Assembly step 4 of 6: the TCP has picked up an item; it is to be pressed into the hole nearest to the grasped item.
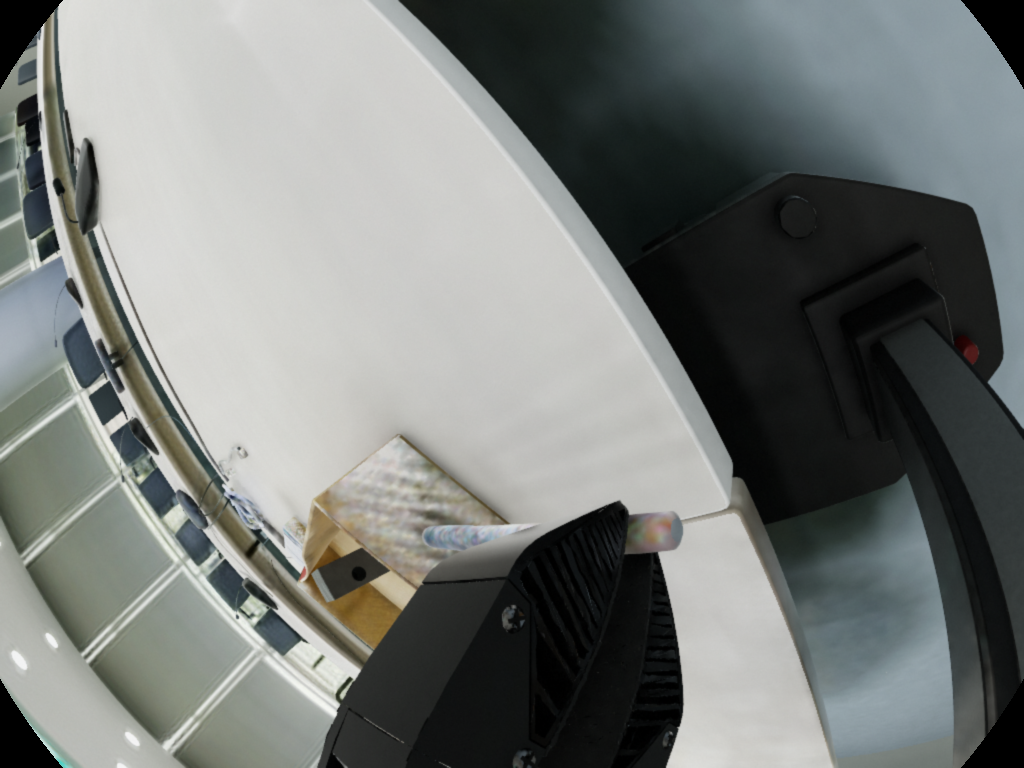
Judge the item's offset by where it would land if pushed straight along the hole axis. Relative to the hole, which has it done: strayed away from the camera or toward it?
away
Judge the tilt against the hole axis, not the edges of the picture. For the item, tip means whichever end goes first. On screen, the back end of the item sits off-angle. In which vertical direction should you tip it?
Up
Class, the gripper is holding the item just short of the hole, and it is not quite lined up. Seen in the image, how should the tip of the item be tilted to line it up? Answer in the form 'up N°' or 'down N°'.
down 12°
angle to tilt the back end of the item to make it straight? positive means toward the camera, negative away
-5°
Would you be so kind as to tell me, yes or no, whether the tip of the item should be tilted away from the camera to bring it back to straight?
No
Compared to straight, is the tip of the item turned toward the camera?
No
